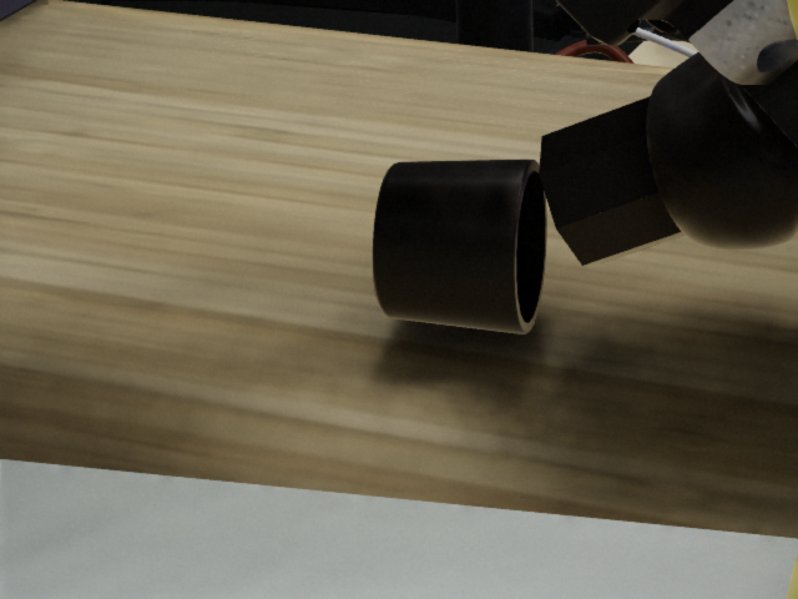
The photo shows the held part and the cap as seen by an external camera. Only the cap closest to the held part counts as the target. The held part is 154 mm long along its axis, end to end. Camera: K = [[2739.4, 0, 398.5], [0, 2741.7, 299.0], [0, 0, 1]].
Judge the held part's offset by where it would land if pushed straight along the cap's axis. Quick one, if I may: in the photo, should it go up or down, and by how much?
Down, 8.7 mm
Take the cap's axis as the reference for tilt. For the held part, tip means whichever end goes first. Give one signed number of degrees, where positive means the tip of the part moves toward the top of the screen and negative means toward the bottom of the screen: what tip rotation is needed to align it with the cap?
21
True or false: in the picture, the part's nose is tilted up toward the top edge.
False
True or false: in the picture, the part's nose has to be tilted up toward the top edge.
True
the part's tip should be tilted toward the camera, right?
yes
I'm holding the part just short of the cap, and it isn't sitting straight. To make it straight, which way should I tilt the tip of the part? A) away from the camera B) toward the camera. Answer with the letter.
B
